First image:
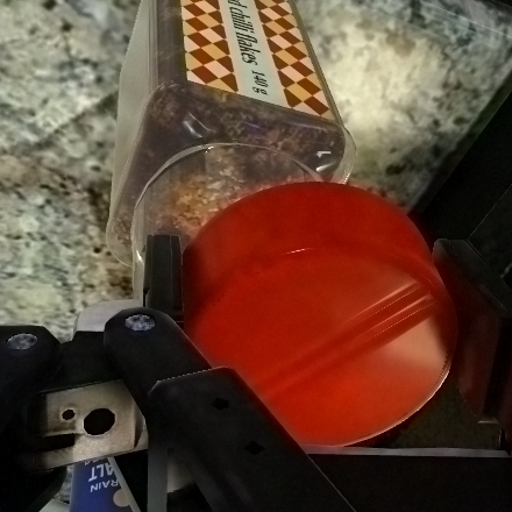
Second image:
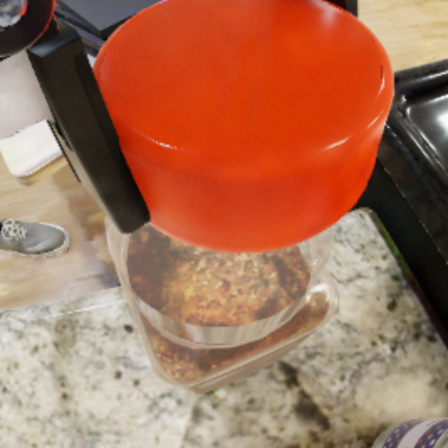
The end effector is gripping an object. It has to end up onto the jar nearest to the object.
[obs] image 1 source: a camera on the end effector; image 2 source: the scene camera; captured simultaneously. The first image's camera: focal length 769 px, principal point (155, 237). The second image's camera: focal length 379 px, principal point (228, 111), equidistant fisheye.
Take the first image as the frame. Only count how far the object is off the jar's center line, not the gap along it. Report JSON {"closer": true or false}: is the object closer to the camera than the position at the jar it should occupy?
{"closer": true}
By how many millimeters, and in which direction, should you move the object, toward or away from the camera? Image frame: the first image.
3.9 mm away from the camera
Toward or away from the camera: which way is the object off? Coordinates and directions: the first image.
Toward the camera
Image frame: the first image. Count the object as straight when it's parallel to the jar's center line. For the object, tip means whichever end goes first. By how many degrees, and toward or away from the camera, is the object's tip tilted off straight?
5.0 degrees, away from the camera.
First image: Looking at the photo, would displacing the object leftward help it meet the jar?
Yes
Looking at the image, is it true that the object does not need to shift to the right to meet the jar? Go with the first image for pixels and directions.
Yes
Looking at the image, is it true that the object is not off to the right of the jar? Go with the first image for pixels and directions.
No
